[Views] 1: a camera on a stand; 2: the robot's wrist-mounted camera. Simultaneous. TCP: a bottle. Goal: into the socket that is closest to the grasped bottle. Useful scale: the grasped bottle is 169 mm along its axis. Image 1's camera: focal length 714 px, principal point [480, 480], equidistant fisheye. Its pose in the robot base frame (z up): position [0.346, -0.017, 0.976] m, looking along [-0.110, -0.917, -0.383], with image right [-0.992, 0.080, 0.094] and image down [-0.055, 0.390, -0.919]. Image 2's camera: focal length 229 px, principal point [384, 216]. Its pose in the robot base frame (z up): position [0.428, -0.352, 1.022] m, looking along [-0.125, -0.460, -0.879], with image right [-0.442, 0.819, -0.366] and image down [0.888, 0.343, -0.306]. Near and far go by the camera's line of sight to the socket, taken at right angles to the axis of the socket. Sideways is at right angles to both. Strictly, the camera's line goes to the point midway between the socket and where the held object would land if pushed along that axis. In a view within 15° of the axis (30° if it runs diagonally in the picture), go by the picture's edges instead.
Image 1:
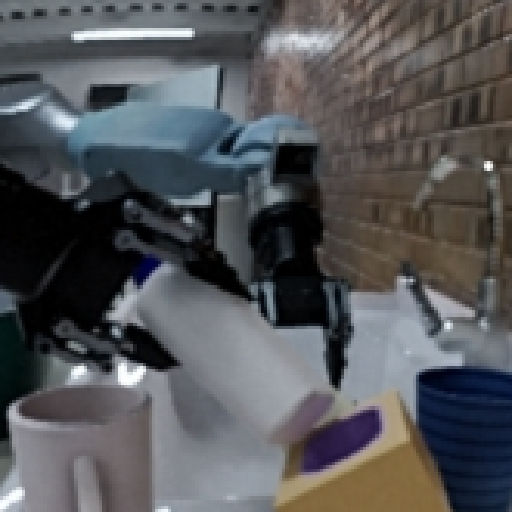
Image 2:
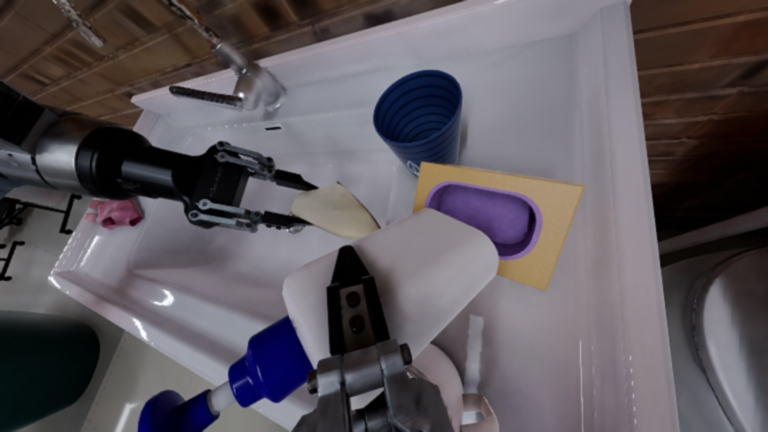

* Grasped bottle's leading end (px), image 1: [305, 421]
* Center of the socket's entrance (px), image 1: [342, 438]
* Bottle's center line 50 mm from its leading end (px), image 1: [243, 358]
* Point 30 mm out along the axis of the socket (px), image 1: [315, 389]
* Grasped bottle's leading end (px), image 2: [455, 239]
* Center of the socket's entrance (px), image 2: [475, 219]
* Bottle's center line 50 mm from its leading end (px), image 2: [402, 275]
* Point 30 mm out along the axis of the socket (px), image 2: [465, 227]
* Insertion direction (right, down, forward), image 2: [0.54, -0.17, 0.83]
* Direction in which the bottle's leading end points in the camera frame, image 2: [0.79, -0.39, 0.47]
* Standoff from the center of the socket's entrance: 15.8 mm
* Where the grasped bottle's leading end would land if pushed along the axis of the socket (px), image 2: [461, 234]
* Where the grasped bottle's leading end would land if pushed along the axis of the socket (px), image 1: [319, 445]
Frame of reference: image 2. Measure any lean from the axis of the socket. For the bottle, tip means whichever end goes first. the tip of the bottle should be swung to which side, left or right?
left
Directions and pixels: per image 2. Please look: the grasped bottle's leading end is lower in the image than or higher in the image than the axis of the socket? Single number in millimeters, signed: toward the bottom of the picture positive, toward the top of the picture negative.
13.1
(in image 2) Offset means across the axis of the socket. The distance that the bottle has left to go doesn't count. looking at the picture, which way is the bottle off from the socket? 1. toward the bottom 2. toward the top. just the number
1
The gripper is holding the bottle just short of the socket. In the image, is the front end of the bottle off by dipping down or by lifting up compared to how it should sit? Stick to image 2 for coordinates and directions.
up
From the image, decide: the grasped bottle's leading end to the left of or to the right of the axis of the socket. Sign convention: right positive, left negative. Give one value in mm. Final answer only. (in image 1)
-12.8
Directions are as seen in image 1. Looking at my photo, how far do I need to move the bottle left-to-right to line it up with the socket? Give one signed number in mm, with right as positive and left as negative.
+12.8 mm
